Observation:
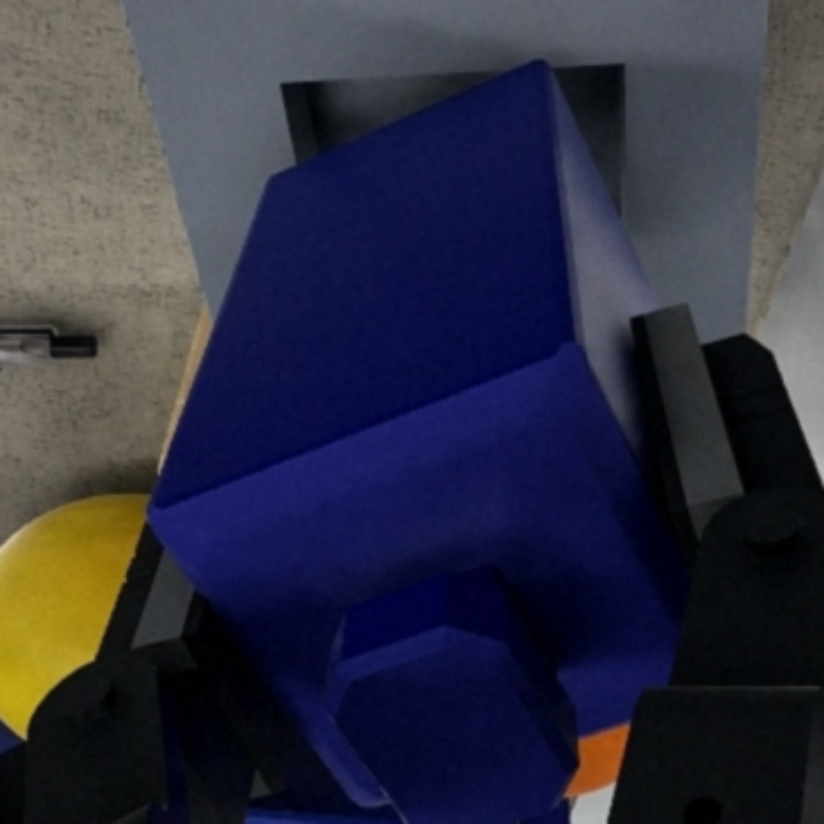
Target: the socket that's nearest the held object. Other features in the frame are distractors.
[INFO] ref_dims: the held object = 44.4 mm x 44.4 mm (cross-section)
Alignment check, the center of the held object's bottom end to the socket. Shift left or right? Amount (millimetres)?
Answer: Left, 0.6 mm
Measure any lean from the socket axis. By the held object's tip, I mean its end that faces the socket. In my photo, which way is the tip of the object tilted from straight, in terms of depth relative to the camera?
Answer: Away from the camera
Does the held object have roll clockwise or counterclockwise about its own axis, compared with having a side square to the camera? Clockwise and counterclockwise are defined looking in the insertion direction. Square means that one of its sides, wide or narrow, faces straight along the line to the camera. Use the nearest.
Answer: Counterclockwise
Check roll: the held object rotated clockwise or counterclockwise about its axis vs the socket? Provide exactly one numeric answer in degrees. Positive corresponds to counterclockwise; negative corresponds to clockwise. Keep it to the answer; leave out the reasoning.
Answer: +21
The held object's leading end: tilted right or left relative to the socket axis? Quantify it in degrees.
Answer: 0°
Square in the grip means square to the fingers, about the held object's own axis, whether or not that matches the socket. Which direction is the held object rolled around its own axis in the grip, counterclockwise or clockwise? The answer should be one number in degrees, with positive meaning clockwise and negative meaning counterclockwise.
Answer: -7
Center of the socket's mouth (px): (465, 211)
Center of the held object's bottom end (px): (468, 243)
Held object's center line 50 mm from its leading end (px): (462, 438)
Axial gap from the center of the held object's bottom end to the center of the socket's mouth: 8.2 mm
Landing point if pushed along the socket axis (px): (469, 210)
